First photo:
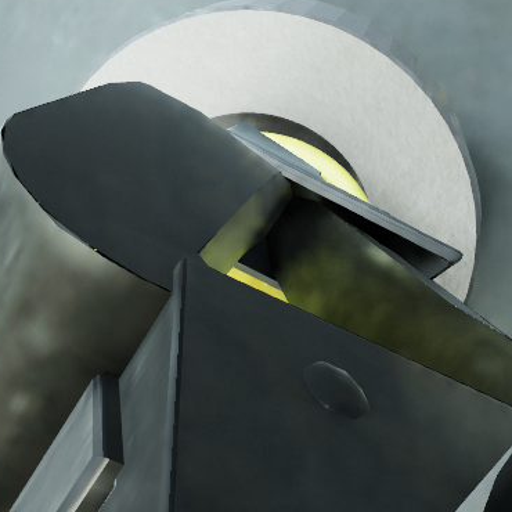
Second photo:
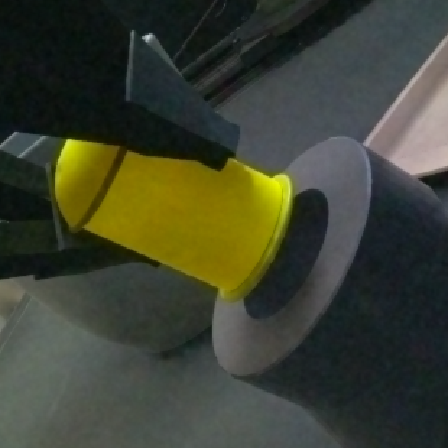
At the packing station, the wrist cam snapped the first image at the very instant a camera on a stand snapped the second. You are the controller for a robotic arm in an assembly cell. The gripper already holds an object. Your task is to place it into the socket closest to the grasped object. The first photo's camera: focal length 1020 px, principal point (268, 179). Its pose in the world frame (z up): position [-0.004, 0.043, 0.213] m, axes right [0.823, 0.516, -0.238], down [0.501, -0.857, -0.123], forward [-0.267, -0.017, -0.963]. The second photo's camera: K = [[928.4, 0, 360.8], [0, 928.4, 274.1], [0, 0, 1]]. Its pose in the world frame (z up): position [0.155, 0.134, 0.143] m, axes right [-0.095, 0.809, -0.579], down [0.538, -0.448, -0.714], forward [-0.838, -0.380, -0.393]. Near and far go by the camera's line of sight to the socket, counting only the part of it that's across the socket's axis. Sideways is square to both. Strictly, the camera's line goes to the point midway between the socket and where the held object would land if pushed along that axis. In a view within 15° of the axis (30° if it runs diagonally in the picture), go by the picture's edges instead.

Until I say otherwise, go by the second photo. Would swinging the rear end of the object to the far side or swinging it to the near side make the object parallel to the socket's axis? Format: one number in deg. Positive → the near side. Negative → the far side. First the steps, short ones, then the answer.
If it were straight, the object would be seen about 67° from end-on
It's seen about 72° from end-on
Its rear end leans 72 - 67 = 5° to the far side, so its leading end points to the near side
Answer: 5
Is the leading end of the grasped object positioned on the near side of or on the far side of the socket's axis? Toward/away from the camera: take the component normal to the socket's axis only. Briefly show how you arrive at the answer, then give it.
The second photo: leading end at (258, 239), socket at (284, 253)
The first photo: leading end at (261, 250), socket at (251, 233)
Let g be the gap along the axis, d the offset away from the second photo's camera, and s the offset downward in the second photo
s ≈ 0.0 mm
In the second photo it looks 7.2 mm out along the axis: 0.91 g + 0.41 d = 7.2
In the first photo it looks 2.4 mm across the axis (right is positive): -0.82 d + 0.58 s = 2.4
Solving: g = 9.2 mm, d = -2.9 mm
Answer: near side
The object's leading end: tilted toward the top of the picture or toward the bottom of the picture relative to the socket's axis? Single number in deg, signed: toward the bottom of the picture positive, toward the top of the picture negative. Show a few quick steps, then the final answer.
Leading end at (258, 239)
30 mm back along its center line: (146, 186)
If it were straight, that would be at (150, 183)
The difference has a component of 4.8 px toward the bottom of the picture
At about 4.34 px/mm, that's 4.8 / 4.34 = 1.1 mm
Its rear end leans asin(1.1 / 30) = 2° that way, so its leading end points toward the top of the picture
Answer: -2
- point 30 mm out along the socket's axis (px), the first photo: (212, 304)
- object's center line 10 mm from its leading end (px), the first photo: (244, 276)
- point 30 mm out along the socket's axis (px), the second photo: (181, 199)
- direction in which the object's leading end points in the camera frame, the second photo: [0.82, 0.39, 0.42]
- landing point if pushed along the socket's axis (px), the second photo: (288, 255)
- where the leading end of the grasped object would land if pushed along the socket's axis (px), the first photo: (270, 231)
